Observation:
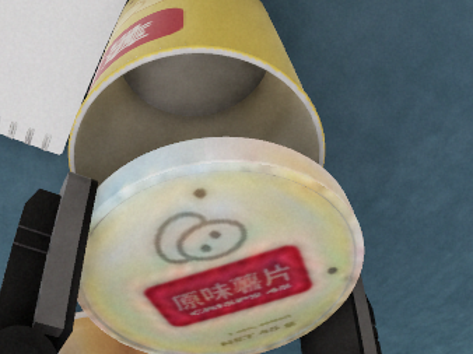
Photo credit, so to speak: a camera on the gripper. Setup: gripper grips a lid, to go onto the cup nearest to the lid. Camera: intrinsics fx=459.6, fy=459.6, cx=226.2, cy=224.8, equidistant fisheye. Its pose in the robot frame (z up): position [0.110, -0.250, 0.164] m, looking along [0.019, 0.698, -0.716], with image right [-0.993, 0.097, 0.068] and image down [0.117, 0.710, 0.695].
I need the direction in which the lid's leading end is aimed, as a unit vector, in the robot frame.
[0.04, 0.02, -1.00]
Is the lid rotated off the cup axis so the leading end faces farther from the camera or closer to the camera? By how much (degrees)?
farther, 1°
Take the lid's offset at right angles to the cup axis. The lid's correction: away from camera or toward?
Toward the camera.
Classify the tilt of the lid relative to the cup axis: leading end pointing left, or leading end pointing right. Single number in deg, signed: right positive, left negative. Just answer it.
-2
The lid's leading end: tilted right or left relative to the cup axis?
left
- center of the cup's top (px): [196, 168]
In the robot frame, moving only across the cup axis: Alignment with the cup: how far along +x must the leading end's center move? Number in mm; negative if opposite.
2.5
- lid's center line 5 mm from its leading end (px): [218, 273]
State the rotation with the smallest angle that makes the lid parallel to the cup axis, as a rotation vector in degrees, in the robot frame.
[-1, 2, 0]
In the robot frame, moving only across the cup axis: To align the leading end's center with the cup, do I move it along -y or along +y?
-y
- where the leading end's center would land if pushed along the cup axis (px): [213, 209]
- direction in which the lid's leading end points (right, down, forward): [-0.10, -0.68, 0.73]
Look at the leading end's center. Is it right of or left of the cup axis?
right
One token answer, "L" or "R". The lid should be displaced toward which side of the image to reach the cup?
L
